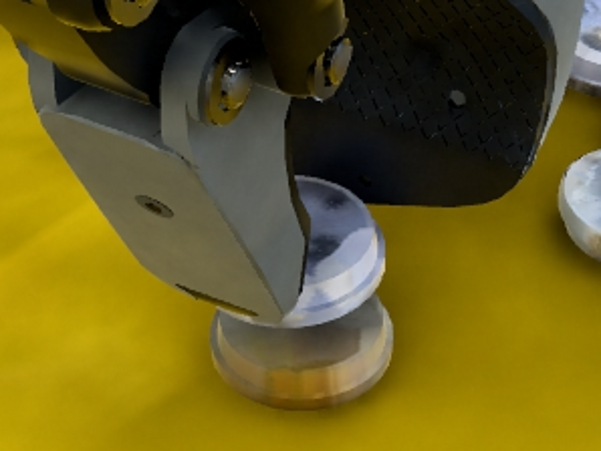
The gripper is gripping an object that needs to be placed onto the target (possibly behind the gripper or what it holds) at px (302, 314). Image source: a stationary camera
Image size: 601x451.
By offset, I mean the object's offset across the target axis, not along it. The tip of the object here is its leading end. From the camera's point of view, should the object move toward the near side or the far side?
Toward the near side.
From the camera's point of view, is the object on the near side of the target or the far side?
The far side.
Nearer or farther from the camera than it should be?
farther
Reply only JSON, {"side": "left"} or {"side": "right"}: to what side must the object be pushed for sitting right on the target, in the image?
{"side": "right"}
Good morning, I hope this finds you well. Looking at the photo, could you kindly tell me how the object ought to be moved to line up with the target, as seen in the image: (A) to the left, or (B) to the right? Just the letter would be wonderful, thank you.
B
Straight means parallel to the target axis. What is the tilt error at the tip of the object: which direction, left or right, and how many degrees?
Right, 2°
